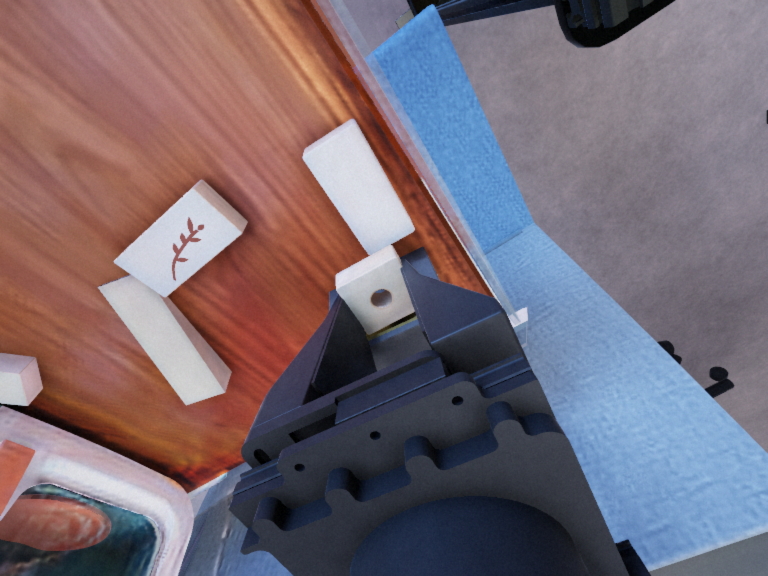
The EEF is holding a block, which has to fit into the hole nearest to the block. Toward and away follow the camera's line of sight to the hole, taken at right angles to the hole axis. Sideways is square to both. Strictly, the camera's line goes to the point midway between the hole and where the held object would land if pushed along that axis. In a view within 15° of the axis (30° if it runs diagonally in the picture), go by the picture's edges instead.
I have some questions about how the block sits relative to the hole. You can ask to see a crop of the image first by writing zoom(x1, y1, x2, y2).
zoom(310, 230, 460, 380)
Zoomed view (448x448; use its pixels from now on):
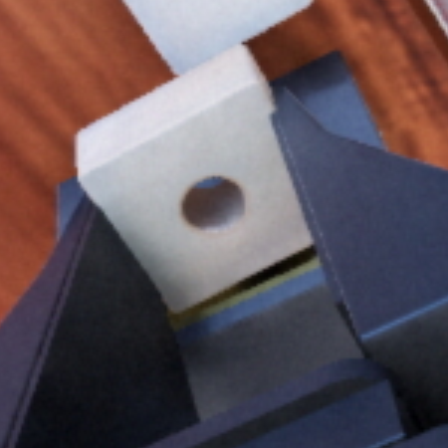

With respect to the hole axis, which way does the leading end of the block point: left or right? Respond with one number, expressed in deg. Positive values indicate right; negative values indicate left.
+1

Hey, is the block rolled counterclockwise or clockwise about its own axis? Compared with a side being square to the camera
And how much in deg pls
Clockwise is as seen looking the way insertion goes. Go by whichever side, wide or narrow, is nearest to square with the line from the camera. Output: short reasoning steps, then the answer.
Across its leading end, its midline runs from (170, 291) to (334, 205)
Square to the camera, that would run from (172, 299) to (330, 199)
So it's rolled about 9° clockwise
=> clockwise, 9 degrees

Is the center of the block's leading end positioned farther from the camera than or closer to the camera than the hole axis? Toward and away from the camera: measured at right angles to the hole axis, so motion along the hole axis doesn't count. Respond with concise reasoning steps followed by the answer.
Leading end at (251, 249), hole at (214, 268)
Gap along the axis ≈ 1.5 mm
Pushed straight in, it lands at (255, 255)
Its miss has a component of 10.5 px closer to the camera
Scale that way ≈ 3.66 px/mm
Offset = 10.5 / 3.66 = 2.9 mm
=> closer

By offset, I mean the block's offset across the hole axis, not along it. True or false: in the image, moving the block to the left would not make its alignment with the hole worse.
True

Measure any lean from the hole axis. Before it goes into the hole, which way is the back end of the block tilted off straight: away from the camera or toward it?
The back end is tilted 5° away from the camera.

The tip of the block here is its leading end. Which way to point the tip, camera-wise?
Away from the camera.
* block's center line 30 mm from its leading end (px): (161, 106)
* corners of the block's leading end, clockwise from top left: (166, 266), (324, 183), (344, 229), (174, 317)
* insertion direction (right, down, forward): [0.43, 0.72, 0.54]
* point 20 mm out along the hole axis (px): (158, 183)
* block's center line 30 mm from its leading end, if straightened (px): (166, 111)
